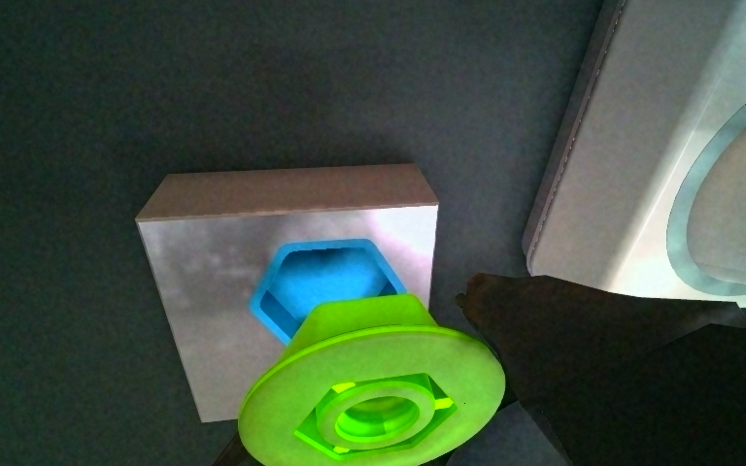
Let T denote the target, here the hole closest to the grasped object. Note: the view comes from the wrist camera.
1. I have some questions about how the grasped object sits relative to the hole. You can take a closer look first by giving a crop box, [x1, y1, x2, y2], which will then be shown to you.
[180, 96, 550, 466]
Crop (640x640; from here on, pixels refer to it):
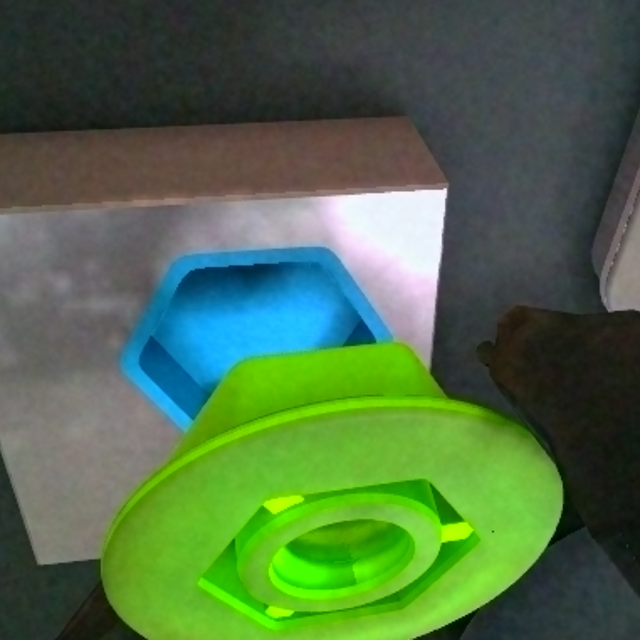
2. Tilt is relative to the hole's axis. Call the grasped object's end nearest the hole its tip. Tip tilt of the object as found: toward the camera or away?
As found, the tip is tilted 7° toward the camera.
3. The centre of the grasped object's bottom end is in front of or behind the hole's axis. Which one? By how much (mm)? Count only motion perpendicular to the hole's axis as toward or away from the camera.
in front, 5 mm
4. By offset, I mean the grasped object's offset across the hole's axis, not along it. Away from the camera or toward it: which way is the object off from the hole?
toward
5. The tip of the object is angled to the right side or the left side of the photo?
It is angled to the left side.
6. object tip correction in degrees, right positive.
2
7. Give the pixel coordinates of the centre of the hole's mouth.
[259, 353]
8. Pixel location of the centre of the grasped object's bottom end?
[320, 437]
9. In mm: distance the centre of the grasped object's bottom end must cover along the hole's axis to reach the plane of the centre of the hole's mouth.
19 mm
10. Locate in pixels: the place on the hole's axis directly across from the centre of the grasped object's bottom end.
[268, 483]
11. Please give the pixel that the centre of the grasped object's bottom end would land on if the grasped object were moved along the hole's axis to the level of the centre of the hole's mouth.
[300, 312]
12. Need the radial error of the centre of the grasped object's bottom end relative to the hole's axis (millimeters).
7 mm
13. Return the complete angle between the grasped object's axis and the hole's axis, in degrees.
7 deg
